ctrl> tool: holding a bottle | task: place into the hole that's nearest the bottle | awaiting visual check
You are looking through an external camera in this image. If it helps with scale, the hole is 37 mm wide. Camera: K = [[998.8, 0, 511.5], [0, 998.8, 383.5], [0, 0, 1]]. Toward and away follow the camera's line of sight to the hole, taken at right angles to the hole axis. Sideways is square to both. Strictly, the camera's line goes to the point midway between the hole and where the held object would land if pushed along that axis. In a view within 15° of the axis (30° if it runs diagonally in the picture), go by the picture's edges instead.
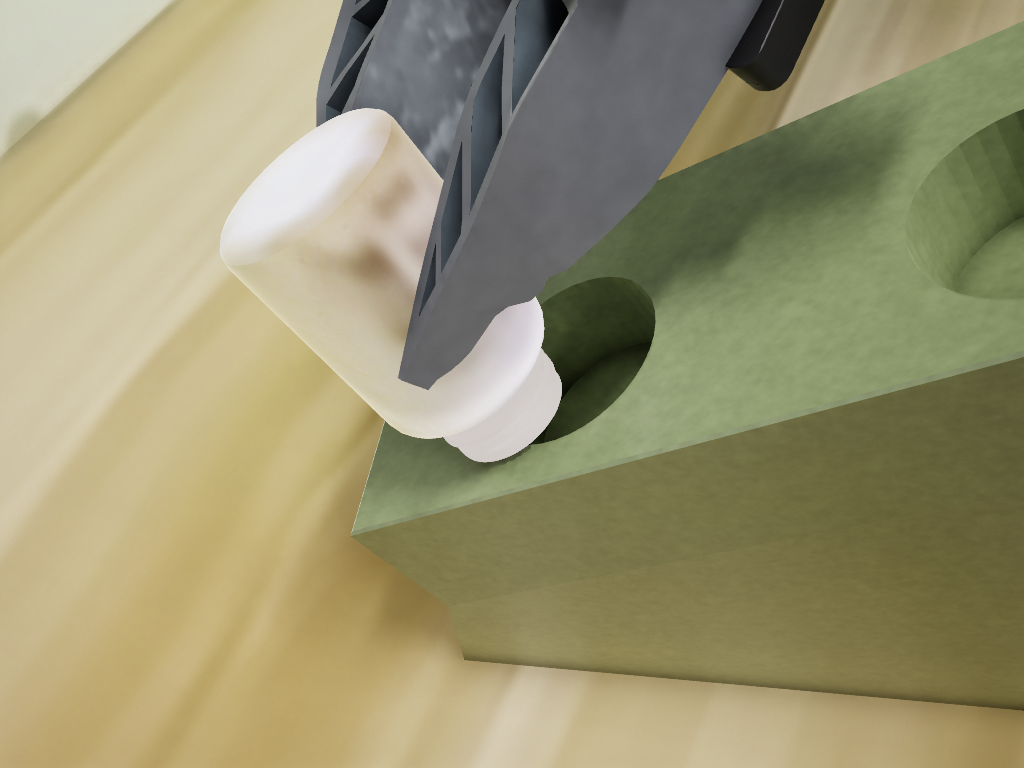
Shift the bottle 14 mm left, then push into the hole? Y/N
No. That move goes the wrong way. Tilt the bottle's tail end 3° left, pivoting on its leading end. Shift the bottle 14 mm right. Then guide it straight in.

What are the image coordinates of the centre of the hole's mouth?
(564, 357)

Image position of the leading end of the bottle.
(509, 411)

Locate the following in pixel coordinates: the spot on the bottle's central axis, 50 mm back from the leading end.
(326, 209)

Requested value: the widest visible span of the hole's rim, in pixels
208 px

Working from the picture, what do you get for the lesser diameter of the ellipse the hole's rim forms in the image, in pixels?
122 px

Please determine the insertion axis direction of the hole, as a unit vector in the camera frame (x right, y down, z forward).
[0.59, 0.57, 0.57]

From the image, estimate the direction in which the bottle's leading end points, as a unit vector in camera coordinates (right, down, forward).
[0.54, 0.62, 0.57]

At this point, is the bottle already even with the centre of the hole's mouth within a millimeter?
yes

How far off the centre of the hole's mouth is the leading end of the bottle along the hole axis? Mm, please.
1 mm

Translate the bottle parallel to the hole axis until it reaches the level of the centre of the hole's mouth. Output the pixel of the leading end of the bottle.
(511, 414)
